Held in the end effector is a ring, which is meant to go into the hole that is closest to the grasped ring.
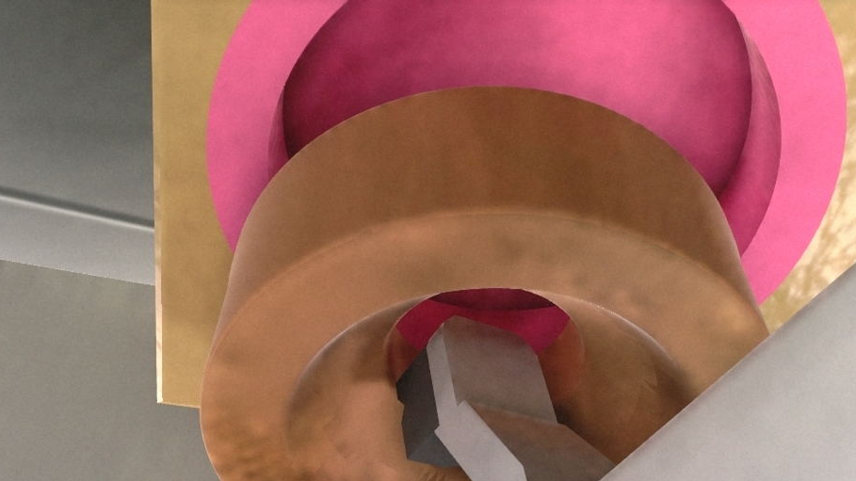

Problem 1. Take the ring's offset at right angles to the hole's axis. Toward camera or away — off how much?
10.6 mm away from the camera.
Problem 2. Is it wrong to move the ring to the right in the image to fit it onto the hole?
No
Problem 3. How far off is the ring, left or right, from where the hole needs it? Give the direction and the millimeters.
8.1 mm left
